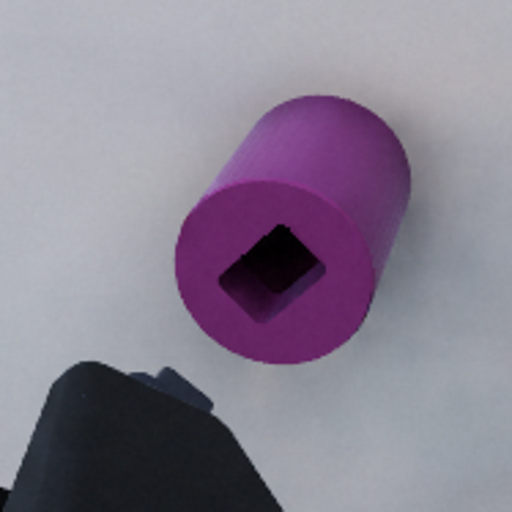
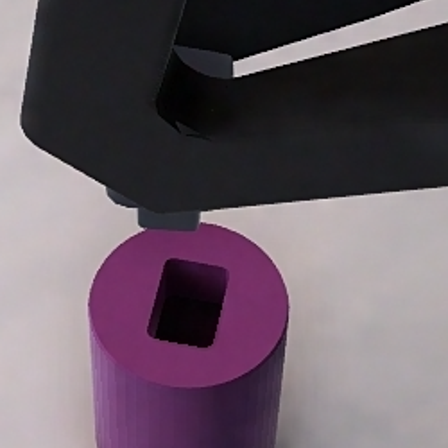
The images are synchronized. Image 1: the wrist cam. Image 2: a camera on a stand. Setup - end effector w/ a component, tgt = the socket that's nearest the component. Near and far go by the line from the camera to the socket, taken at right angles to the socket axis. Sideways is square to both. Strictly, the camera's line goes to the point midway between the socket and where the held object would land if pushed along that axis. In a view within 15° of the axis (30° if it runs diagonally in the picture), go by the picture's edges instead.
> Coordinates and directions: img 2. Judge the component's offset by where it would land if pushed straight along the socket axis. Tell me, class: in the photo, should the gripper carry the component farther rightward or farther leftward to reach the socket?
It should carry it farther rightward.
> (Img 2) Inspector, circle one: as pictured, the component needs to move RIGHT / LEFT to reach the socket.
Right
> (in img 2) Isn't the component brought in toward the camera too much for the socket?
Yes
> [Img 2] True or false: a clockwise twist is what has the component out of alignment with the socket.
False
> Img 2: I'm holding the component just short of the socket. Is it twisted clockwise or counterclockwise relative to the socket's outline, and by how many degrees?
Counterclockwise, 7 degrees.
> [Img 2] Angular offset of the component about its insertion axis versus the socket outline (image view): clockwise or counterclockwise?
counterclockwise
